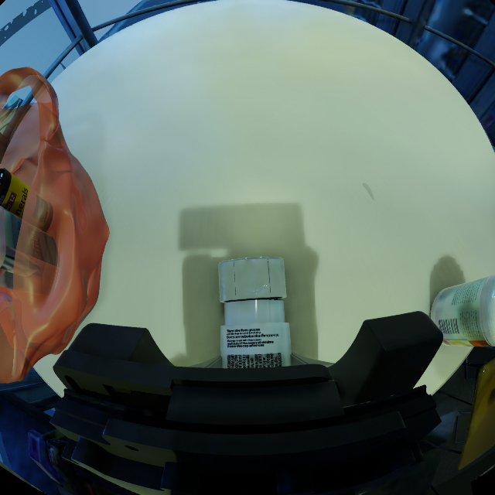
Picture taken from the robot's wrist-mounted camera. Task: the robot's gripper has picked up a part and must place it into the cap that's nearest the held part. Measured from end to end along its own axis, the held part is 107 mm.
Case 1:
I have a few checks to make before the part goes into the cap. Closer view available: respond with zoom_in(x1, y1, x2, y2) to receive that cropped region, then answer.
zoom_in(210, 280, 310, 380)
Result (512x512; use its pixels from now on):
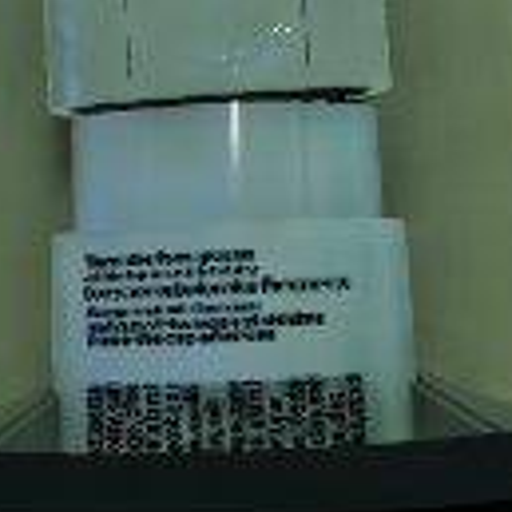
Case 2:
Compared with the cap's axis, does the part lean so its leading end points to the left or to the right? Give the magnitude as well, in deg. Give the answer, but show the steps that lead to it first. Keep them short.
Leading end at (224, 123)
30 mm back along its center line: (234, 348)
If it were straight, that would be at (240, 346)
The difference has a component of 6.0 px to the left
At about 7.74 px/mm, that's 6.0 / 7.74 = 0.8 mm
Its tail end leans asin(0.8 / 30) = 2° that way, so its leading end points to the right
Answer: 2° right
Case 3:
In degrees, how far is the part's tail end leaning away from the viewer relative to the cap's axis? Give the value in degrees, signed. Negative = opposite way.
-9
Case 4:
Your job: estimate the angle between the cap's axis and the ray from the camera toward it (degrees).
86
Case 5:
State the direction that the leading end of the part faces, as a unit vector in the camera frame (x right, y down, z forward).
[-0.03, -0.90, 0.43]
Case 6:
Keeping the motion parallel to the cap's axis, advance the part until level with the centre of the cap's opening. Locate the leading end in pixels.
(223, 102)
